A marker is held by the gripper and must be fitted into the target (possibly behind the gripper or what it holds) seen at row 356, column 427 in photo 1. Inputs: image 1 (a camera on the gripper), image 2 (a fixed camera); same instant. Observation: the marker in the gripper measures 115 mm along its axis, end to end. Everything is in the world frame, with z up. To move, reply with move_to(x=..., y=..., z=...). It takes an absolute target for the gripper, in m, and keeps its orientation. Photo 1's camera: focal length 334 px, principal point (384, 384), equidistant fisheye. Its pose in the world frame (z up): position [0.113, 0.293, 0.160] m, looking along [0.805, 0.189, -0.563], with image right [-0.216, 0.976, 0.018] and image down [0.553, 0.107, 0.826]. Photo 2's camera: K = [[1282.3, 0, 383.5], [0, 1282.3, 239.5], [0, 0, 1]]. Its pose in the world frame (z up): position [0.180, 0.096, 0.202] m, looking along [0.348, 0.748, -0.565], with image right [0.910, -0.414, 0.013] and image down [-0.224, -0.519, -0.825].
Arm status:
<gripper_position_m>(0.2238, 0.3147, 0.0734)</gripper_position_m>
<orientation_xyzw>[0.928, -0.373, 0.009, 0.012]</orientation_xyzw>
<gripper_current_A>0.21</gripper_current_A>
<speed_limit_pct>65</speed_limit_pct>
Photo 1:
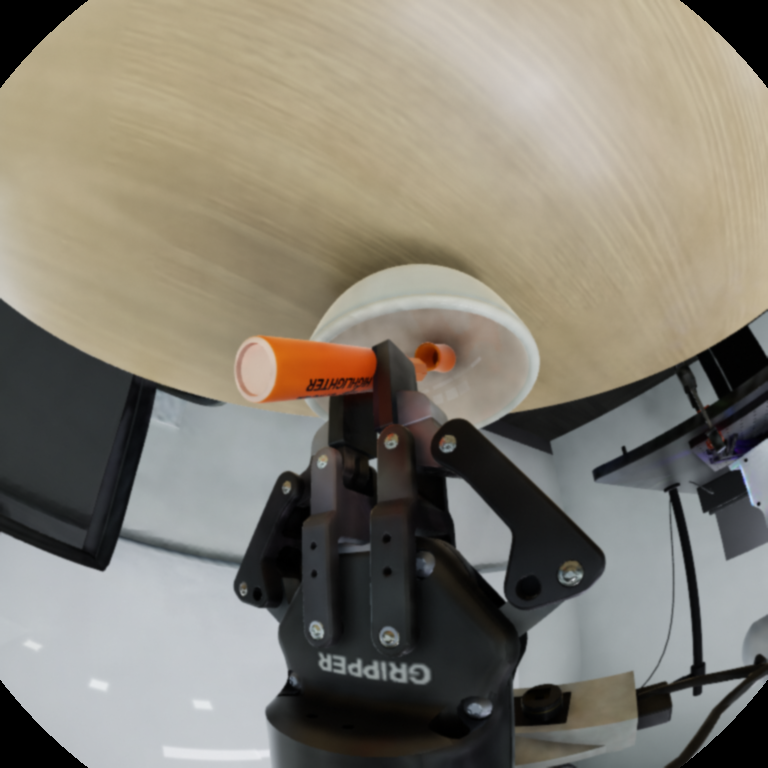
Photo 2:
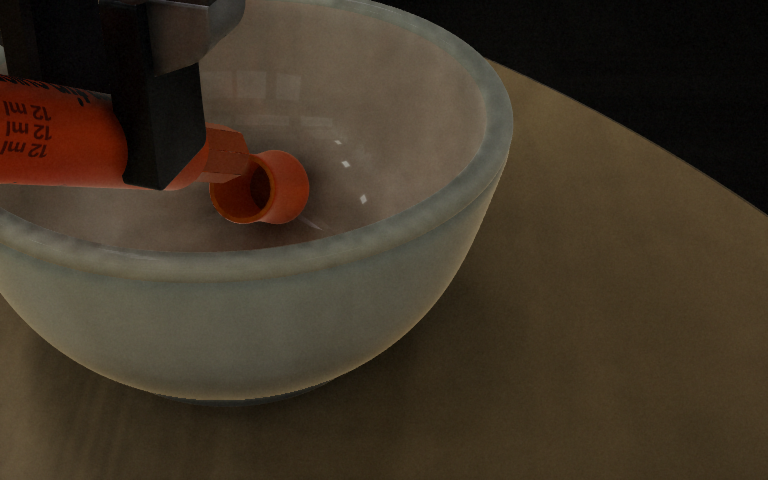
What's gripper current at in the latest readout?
0.21 A
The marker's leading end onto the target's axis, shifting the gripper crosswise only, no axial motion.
move_to(x=0.2201, y=0.3122, z=0.0661)
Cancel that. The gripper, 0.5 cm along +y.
move_to(x=0.2238, y=0.3197, z=0.0734)
